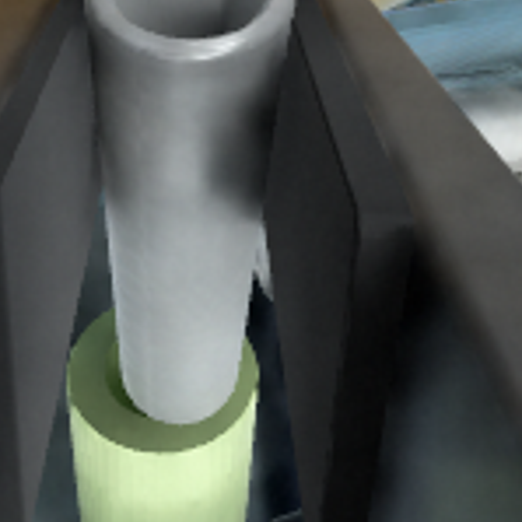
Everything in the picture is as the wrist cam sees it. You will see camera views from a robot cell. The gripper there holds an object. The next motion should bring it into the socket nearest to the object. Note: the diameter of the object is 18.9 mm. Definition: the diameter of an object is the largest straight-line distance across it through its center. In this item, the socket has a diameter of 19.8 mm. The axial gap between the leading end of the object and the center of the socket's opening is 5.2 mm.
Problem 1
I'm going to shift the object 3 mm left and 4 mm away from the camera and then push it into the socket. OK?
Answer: Not yet. Swing the object's tail end 15° away from the camera, pivoting on its leading end. Then make that move, and guide it straight in.
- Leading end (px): (179, 366)
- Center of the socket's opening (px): (162, 366)
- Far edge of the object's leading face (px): (179, 311)
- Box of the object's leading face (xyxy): [121, 311, 237, 426]
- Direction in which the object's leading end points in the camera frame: [-0.02, 0.69, 0.72]
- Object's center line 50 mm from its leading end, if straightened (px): (182, 111)
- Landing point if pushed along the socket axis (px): (179, 387)
